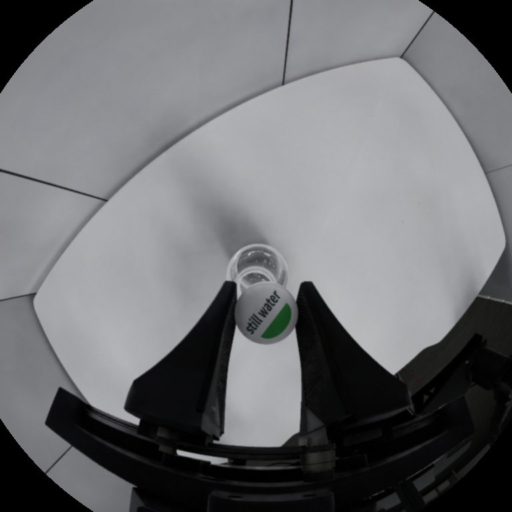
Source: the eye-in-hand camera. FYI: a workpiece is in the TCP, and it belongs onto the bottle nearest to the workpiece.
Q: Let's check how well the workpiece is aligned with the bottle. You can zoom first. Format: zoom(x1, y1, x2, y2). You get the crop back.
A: zoom(220, 240, 340, 360)
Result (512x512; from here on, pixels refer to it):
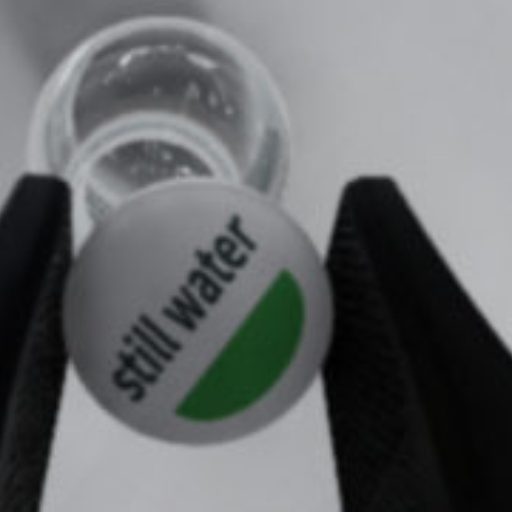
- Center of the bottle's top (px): (149, 218)
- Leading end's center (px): (196, 301)
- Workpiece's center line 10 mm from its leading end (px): (197, 315)
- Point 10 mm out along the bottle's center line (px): (146, 233)
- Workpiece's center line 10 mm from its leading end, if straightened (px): (198, 326)
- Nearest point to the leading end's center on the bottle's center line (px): (145, 241)
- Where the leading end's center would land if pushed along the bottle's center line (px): (194, 272)

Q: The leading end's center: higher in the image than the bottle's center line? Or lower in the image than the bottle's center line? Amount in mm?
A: Lower, 8 mm

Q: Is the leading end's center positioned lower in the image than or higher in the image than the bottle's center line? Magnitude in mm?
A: Lower, 8 mm

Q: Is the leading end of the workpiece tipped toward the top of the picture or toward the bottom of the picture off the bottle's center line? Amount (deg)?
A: Down, 7.5°

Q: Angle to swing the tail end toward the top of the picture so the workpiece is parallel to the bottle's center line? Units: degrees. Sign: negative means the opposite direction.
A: -7.5
